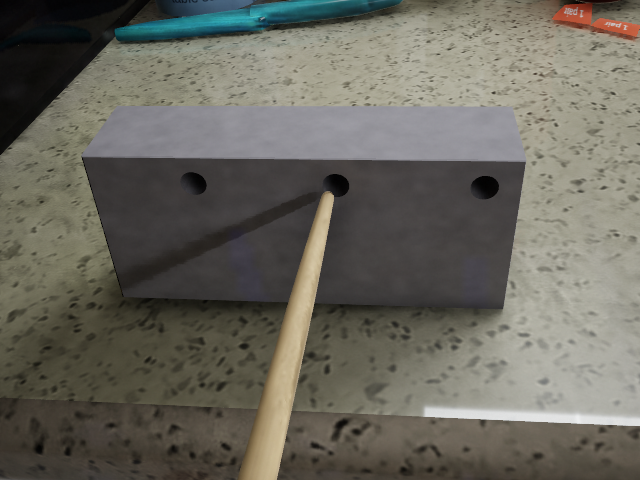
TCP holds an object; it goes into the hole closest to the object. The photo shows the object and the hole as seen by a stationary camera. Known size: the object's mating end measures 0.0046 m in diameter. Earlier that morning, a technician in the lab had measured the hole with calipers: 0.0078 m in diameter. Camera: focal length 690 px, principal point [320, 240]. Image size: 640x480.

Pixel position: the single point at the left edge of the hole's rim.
[322, 183]

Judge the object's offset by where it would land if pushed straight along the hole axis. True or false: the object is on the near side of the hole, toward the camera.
False

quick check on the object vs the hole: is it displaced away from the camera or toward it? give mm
away from the camera, 1.0 mm

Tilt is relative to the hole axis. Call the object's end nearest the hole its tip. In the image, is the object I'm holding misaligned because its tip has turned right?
Yes

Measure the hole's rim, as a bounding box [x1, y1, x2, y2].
[322, 174, 349, 197]

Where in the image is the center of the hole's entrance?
[335, 185]

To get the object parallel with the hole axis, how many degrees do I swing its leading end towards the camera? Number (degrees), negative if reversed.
4

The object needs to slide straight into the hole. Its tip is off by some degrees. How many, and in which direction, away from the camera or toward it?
4 degrees, away from the camera.

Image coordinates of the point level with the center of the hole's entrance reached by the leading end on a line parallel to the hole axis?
[329, 187]

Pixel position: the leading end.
[328, 194]

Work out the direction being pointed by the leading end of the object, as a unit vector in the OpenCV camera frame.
[0.13, -0.54, 0.83]

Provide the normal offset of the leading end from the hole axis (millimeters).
1.9 mm
